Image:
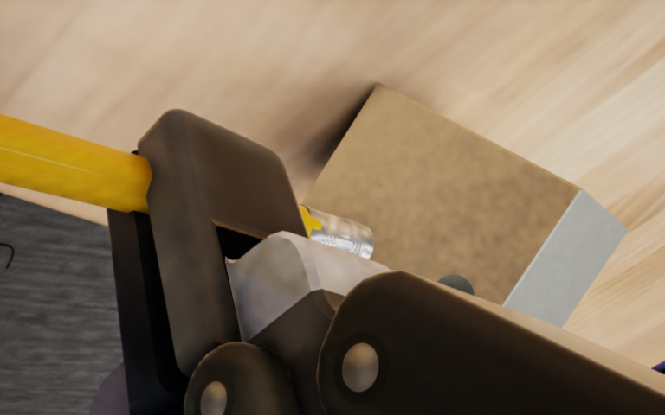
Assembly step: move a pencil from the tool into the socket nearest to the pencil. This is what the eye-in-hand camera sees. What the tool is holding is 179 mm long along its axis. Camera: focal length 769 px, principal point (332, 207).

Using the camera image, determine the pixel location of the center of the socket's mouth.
(450, 299)

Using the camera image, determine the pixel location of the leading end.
(357, 246)

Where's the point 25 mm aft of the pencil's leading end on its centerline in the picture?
(252, 217)

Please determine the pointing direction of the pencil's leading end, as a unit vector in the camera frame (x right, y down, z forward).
[0.66, 0.21, 0.73]

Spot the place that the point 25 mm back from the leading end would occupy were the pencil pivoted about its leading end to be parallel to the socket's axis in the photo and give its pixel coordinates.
(258, 197)

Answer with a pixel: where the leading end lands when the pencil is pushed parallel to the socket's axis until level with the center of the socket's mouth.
(444, 288)

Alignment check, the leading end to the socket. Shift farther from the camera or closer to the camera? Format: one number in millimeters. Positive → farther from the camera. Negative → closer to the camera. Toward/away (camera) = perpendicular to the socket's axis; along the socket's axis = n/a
-2.3

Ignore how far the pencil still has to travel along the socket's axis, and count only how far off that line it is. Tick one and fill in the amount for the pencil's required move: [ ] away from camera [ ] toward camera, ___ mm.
Toward camera, 2.3 mm

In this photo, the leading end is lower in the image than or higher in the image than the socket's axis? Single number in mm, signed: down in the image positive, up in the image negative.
-1.6

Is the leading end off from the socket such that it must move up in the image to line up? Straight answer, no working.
No
